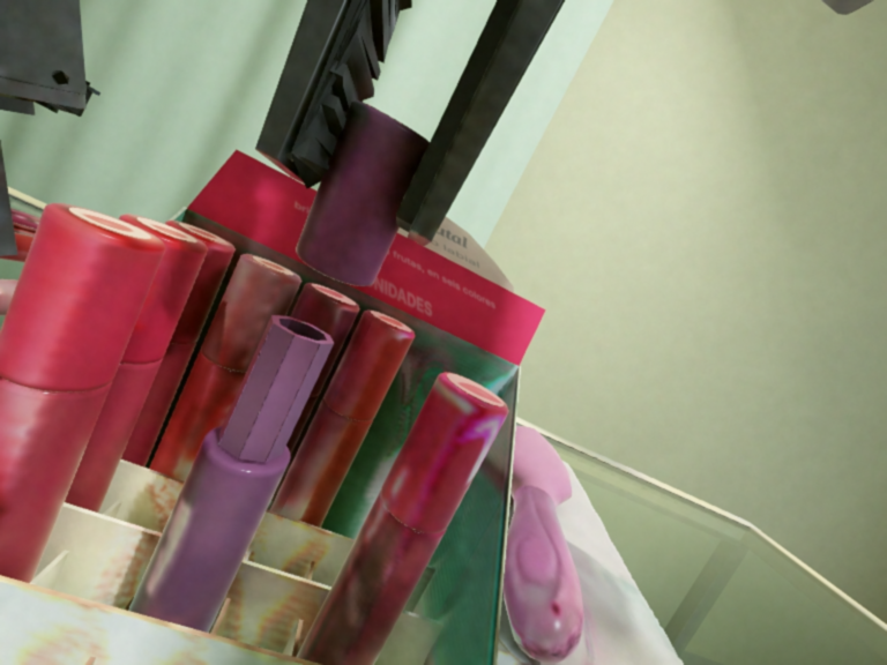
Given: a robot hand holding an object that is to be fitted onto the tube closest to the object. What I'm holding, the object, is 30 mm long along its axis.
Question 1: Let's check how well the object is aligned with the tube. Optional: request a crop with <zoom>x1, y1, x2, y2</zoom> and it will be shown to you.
<zoom>180, 60, 500, 380</zoom>
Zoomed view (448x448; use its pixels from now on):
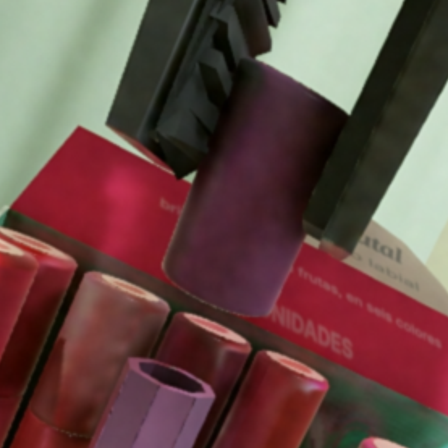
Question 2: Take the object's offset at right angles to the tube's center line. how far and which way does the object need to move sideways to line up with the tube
0.6 mm left
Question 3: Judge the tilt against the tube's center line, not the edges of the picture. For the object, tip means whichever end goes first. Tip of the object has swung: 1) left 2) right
2
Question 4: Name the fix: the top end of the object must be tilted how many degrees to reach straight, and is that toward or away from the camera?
13 degrees away from the camera
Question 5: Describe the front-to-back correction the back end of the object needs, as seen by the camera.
Leaning away from the camera
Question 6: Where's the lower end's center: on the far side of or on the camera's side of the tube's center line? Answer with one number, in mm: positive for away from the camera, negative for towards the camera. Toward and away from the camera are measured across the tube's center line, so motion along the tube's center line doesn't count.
6.4
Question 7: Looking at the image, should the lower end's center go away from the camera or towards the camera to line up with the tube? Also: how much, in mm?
6.4 mm towards
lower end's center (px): (218, 289)
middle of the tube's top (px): (172, 377)
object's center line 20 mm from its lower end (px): (271, 162)
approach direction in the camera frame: [-0.45, 0.89, 0.11]
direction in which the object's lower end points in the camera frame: [-0.46, 0.83, 0.32]
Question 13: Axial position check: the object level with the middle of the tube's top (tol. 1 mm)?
no
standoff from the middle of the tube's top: 13.5 mm
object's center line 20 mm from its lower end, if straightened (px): (274, 165)
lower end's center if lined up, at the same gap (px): (212, 291)
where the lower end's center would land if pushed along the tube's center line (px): (181, 369)
